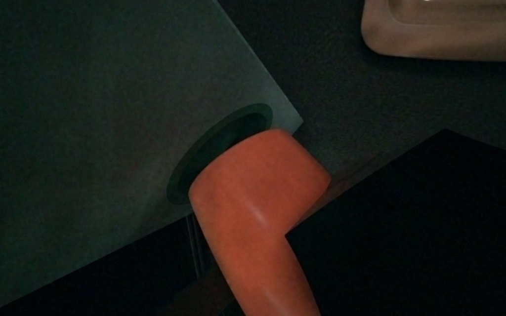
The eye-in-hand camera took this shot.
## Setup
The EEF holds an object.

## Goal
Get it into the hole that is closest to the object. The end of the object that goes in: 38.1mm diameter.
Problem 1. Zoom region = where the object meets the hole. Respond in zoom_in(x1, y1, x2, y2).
zoom_in(90, 0, 360, 270)
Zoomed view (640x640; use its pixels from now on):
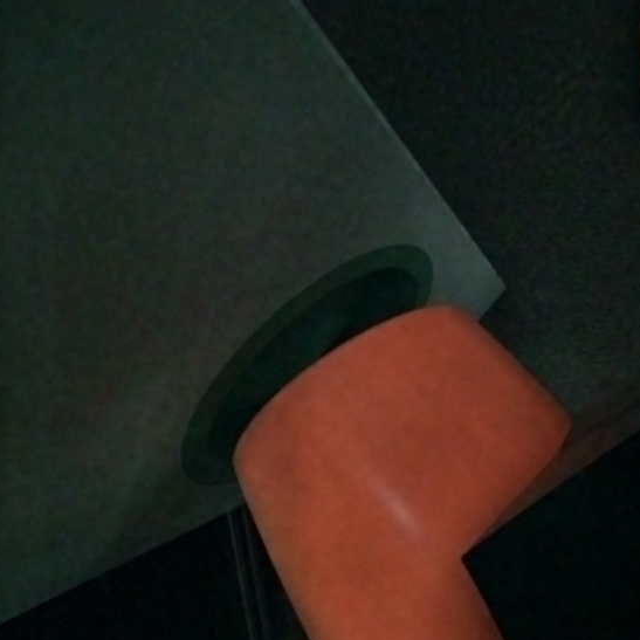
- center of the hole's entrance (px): (327, 376)
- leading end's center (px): (359, 397)
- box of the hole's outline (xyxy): [207, 267, 418, 468]
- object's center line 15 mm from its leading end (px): (423, 491)
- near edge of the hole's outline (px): (280, 330)
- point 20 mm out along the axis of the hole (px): (417, 467)
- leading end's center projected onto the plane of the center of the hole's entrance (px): (320, 357)
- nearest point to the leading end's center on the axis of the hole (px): (362, 412)
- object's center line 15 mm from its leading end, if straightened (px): (439, 477)
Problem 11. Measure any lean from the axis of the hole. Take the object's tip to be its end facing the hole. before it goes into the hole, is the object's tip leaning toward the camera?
no
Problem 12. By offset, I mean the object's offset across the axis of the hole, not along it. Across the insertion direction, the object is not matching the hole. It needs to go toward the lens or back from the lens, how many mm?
Back from the lens, 8 mm.
